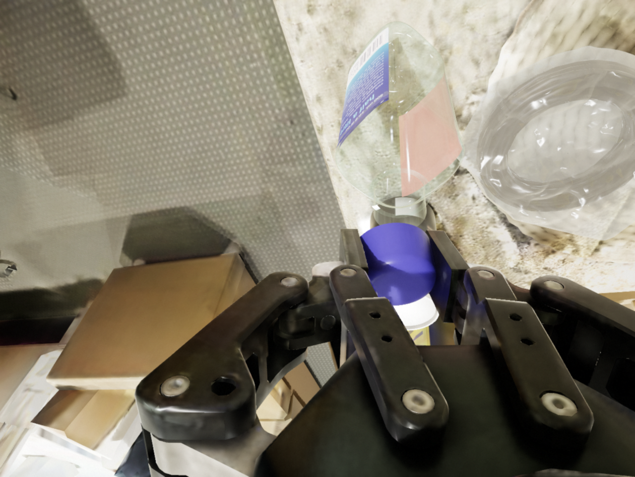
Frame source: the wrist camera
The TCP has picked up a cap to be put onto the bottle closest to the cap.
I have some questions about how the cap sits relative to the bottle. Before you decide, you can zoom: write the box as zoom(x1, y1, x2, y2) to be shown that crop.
zoom(280, 110, 470, 300)
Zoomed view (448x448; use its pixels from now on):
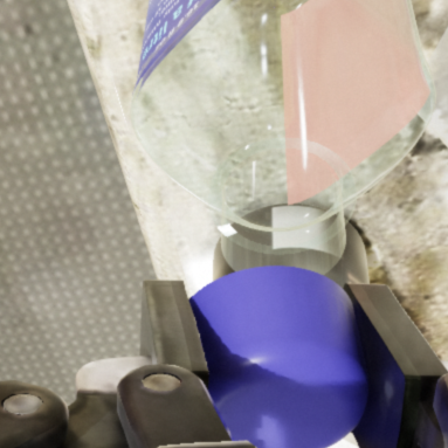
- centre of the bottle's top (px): [282, 243]
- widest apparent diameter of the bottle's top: 126 px
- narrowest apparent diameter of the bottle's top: 92 px
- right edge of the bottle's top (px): [346, 240]
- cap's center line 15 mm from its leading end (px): [274, 395]
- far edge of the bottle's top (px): [283, 287]
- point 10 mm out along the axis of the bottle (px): [283, 276]
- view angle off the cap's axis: 50°
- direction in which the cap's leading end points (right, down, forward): [0.00, -0.74, 0.67]
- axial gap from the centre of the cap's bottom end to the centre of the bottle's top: 33.5 mm
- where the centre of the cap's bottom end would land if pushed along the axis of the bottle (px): [262, 204]
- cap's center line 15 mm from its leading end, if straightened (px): [264, 392]
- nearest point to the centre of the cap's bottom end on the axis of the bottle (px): [286, 365]
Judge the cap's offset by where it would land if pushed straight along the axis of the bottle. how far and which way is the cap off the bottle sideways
3.9 mm left
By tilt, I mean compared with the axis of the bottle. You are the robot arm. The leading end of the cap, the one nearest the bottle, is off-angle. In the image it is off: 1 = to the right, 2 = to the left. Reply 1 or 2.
2
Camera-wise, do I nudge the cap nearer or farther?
farther
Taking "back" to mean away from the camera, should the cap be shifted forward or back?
back
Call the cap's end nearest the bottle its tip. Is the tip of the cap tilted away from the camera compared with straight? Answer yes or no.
no
